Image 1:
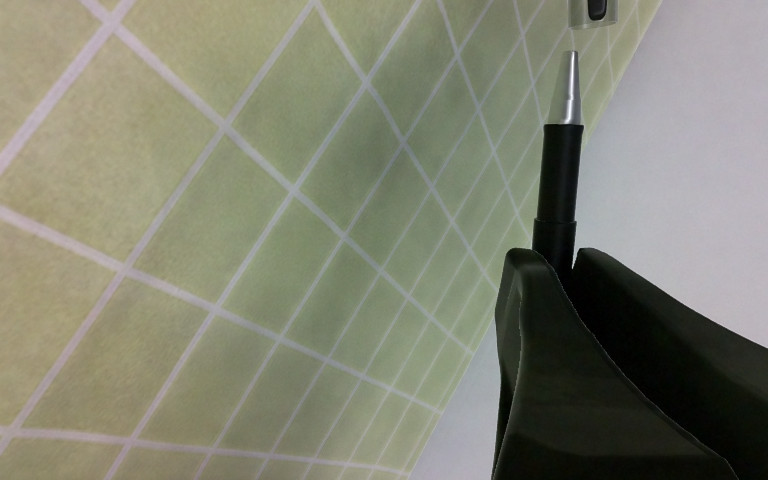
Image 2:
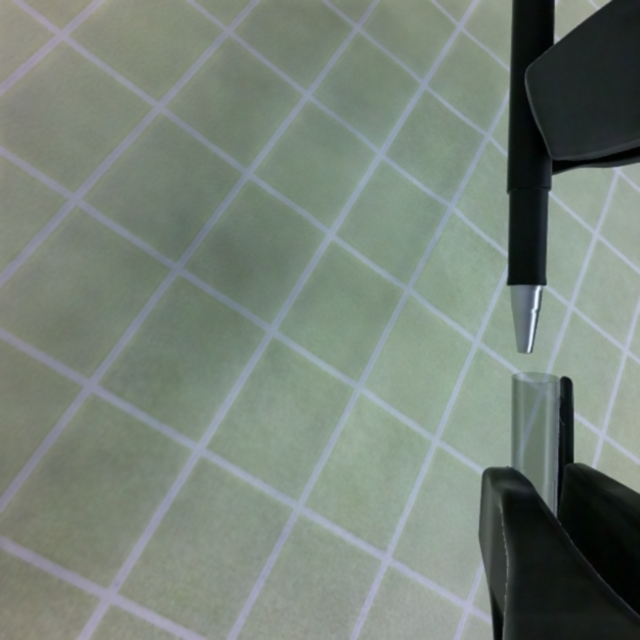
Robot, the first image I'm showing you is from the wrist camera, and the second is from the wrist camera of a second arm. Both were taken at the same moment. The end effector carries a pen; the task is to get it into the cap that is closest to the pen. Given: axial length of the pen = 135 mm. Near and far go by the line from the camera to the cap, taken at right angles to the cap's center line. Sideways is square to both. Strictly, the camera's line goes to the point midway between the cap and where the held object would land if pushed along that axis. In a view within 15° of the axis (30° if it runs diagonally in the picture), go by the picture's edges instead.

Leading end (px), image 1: (570, 51)
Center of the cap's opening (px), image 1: (592, 25)
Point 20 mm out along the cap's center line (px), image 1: (592, 122)
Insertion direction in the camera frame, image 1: [-0.08, -0.97, -0.23]
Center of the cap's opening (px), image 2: (535, 377)
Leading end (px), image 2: (524, 353)
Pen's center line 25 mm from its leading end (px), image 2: (527, 243)
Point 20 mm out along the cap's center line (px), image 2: (536, 286)
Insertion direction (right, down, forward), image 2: [0.04, 0.99, 0.13]
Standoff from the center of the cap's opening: 4.6 mm
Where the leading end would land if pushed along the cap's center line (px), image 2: (524, 372)
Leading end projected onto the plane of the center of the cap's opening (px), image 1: (570, 28)
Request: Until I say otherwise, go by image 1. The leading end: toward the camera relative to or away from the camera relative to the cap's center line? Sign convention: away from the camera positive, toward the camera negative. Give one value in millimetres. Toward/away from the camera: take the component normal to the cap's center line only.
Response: 0.1
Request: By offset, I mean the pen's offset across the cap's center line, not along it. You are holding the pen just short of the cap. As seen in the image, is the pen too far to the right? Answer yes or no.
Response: No
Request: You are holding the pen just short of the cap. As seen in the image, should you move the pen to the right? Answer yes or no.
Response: Yes
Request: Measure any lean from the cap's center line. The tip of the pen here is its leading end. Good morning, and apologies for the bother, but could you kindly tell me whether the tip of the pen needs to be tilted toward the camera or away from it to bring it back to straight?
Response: Toward
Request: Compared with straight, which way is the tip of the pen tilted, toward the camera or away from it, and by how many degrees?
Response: Away from the camera, 3.5°
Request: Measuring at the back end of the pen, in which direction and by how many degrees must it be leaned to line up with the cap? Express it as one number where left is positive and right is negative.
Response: -5.3°
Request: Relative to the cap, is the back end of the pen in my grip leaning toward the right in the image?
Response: No
